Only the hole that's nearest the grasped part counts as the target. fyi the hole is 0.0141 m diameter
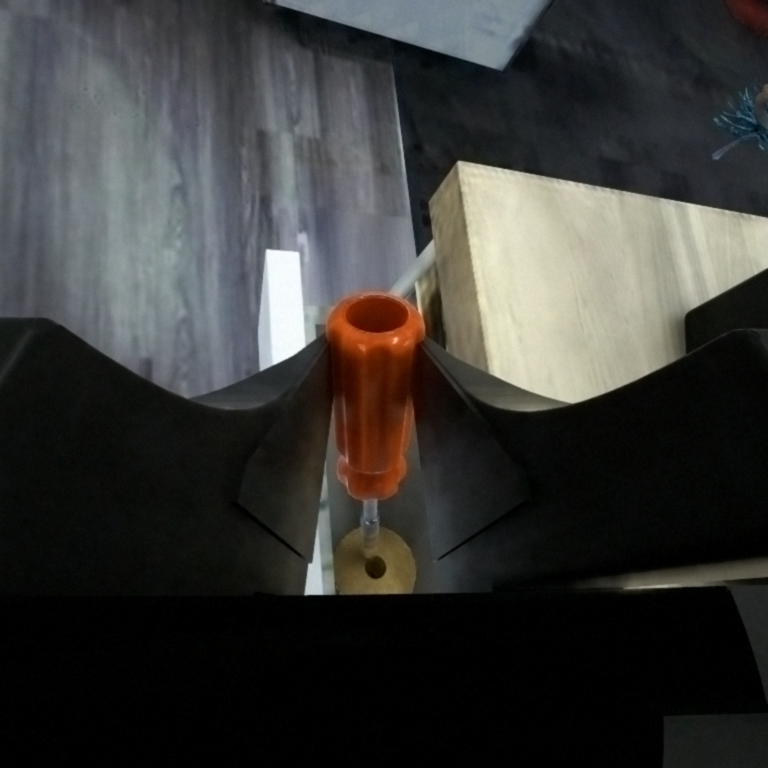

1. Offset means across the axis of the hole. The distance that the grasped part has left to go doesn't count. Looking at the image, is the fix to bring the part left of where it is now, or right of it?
The fix is to bring it right.
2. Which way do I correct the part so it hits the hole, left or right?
right
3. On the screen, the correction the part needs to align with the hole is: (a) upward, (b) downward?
(b) downward
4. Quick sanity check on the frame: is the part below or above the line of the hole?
Above
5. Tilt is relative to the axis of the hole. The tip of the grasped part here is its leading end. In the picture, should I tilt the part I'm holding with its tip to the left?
Yes
